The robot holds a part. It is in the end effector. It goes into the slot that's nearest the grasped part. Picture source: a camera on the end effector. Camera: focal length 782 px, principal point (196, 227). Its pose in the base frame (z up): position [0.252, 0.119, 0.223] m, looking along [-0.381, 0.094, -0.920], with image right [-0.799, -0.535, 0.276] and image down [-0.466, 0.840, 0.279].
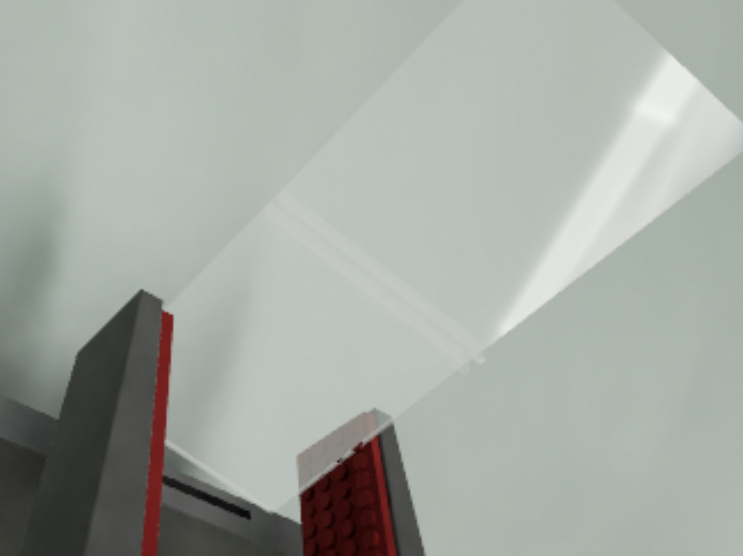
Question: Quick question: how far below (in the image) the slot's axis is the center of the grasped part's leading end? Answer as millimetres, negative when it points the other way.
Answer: -0.6
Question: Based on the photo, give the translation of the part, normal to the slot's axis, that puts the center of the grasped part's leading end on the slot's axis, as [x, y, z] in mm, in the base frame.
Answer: [0.5, 0.6, 1.4]
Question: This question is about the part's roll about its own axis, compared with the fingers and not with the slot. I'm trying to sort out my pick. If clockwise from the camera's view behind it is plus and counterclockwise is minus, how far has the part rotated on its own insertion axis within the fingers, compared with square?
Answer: 12°
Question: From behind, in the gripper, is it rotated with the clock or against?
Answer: with
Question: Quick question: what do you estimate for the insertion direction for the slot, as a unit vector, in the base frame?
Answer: [0.00, 0.92, -0.39]
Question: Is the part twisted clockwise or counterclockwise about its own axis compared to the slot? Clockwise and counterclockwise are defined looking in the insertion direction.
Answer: clockwise
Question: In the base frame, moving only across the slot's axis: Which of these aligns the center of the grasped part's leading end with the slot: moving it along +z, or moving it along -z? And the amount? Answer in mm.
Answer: +z, 1.4 mm
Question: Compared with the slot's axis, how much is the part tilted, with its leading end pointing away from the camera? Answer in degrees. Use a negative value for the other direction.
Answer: 0
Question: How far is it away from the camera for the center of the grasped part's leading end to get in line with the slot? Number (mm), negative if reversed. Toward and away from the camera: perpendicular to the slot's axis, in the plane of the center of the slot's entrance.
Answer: -1.5
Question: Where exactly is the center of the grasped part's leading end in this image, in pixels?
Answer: (183, 453)
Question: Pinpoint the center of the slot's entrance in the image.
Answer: (159, 477)
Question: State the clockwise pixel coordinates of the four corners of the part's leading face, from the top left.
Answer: (88, 388), (272, 509), (272, 515), (86, 393)
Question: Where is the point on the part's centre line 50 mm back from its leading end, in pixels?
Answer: (352, 302)
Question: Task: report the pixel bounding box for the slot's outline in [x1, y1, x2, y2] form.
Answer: [57, 430, 251, 520]
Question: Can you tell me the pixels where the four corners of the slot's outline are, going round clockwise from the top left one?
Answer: (59, 430), (249, 511), (251, 520), (57, 439)
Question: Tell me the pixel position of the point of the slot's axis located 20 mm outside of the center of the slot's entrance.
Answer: (219, 424)
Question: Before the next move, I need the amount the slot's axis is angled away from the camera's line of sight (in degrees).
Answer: 49°
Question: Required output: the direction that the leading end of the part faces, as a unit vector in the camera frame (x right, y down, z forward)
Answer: [-0.61, 0.66, 0.44]
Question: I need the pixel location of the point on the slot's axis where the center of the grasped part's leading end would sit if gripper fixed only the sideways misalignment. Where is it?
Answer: (181, 458)
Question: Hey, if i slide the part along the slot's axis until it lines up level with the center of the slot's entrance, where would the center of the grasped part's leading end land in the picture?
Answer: (161, 472)
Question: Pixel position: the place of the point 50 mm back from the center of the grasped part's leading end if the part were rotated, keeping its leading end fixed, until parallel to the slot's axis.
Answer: (351, 301)
